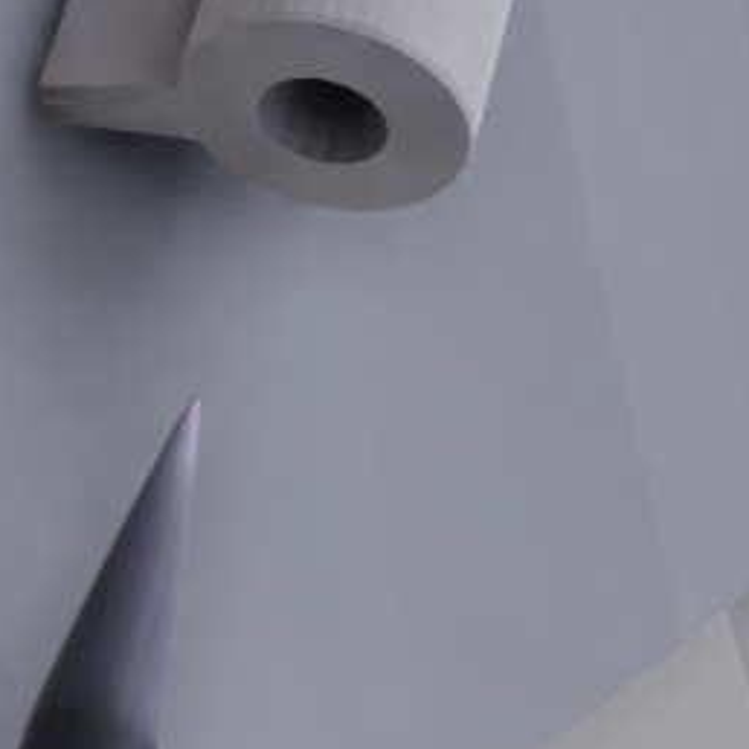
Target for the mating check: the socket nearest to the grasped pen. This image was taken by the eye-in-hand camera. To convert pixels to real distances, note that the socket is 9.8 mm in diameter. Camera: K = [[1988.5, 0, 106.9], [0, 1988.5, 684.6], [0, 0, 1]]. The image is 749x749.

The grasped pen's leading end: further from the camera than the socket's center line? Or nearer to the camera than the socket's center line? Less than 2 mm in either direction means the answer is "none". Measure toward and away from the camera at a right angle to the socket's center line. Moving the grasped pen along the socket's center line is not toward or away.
none
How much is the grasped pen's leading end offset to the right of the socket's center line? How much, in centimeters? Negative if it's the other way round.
-0.31
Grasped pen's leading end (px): (194, 400)
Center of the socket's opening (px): (322, 122)
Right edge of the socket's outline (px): (387, 141)
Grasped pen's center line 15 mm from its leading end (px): (136, 593)
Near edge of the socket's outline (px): (334, 81)
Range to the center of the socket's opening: 15.3 cm
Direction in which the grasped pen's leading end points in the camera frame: [0.27, -0.91, 0.32]
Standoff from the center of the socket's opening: 2.50 cm
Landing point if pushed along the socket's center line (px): (283, 106)
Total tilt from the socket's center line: 0°
